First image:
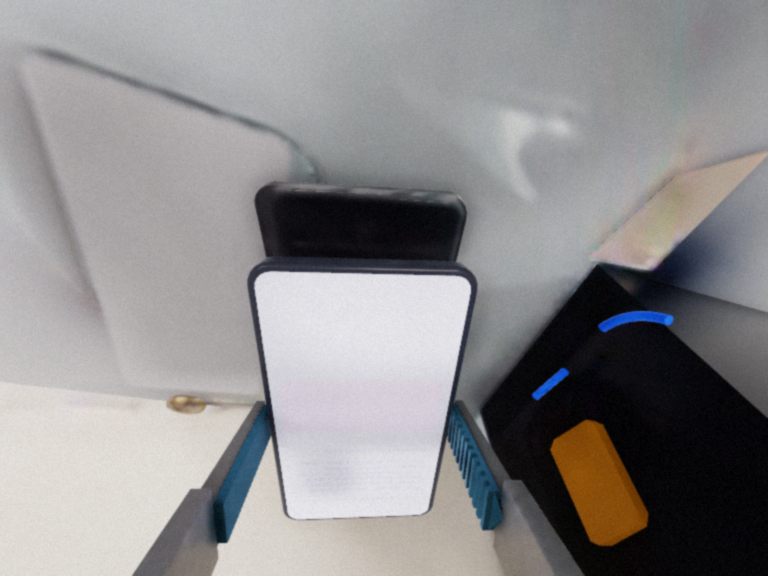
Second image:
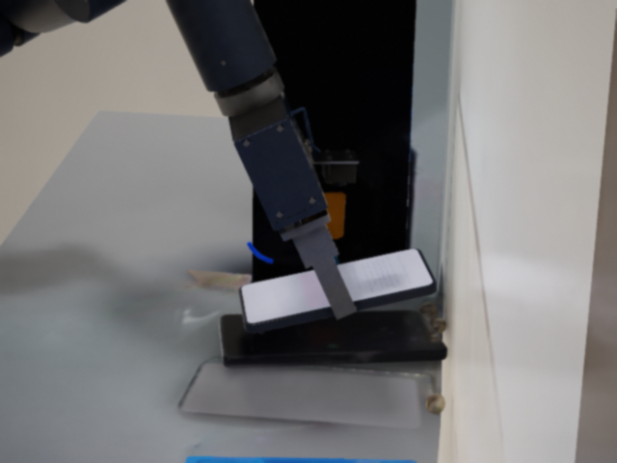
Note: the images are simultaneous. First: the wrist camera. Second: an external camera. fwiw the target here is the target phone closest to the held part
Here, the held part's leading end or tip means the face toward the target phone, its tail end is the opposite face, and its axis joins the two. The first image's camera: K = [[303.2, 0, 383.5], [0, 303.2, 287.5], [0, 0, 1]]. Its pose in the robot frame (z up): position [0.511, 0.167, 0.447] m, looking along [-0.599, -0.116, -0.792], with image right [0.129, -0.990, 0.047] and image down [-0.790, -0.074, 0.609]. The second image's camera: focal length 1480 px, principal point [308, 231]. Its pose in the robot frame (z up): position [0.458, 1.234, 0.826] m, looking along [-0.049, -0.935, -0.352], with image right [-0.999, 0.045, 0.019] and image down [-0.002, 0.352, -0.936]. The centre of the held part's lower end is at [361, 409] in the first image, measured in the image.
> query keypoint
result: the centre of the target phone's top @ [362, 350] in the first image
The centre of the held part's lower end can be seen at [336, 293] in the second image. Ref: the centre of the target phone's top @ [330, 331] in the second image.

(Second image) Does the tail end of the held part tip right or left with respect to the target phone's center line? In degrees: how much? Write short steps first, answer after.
Leading end at [336, 293]
10 mm back along its center line: [334, 282]
If it were straight, that would be at [336, 282]
The difference has a component of 2.5 px left
At about 1.27 px/mm, that's 2.5 / 1.27 = 2.0 mm
Its tail end leans asin(2.0 / 10) = 12° that way, so its leading end points right
Answer: Left, 12°

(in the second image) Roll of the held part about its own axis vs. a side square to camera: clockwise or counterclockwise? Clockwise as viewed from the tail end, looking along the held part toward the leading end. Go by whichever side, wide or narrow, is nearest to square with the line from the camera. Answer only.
Counterclockwise

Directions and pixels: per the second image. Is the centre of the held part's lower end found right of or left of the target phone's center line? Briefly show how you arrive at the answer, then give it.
Leading end at [336, 293], target phone at [330, 331]
Gap along the axis ≈ 32.5 mm
Pushed straight on, it lands at [335, 331]
Its miss has a component of 5.1 px right
Scale that way ≈ 1.25 px/mm
Offset = 5.1 / 1.25 = 4.1 mm
Answer: Right

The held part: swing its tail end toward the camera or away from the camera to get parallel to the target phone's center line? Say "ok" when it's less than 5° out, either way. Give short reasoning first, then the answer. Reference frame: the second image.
If it were straight, the held part would be seen about 67° from end-on
It's seen about 66° from end-on
Its tail end leans 67 - 66 = 1° toward the camera, so its leading end points away from the camera
Answer: ok
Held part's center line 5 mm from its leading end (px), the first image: [361, 418]
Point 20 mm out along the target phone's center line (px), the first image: [361, 381]
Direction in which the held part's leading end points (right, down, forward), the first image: [-0.06, -0.44, 0.90]
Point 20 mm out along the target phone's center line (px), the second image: [331, 308]
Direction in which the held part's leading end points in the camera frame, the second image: [0.18, 0.91, 0.37]
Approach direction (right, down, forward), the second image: [-0.02, 0.94, 0.35]
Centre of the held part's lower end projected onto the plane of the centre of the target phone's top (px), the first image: [362, 355]

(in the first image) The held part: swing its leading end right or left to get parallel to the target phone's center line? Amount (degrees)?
0°

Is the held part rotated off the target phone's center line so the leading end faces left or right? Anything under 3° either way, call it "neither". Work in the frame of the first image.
neither
